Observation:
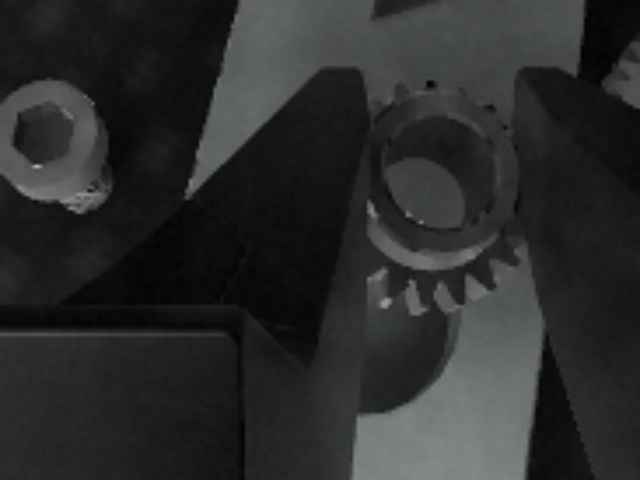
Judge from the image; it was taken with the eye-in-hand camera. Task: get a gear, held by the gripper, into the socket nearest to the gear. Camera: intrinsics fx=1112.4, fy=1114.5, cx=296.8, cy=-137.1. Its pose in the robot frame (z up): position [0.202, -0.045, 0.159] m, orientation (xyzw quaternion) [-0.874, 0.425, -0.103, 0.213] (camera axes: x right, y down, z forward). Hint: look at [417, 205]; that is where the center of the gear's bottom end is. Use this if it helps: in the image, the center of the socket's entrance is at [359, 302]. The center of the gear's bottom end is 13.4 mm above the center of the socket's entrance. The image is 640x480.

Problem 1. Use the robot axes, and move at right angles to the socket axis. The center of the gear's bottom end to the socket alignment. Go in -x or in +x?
-x

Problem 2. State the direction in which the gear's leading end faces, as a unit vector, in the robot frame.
[0.01, 0.02, -1.00]

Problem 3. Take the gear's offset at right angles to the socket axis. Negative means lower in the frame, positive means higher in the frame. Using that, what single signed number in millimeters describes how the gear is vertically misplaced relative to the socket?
+8.6 mm

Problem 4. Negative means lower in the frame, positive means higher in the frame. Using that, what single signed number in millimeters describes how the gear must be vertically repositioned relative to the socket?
-8.6 mm

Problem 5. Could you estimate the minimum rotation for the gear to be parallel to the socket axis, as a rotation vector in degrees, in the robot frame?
[-1, 1, 0]

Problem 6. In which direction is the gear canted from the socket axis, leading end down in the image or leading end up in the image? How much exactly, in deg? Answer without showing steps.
up, 1°

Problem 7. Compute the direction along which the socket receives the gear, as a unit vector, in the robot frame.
[0.00, 0.00, -1.00]
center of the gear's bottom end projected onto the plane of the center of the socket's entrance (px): [407, 226]
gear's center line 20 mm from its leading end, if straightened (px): [437, 166]
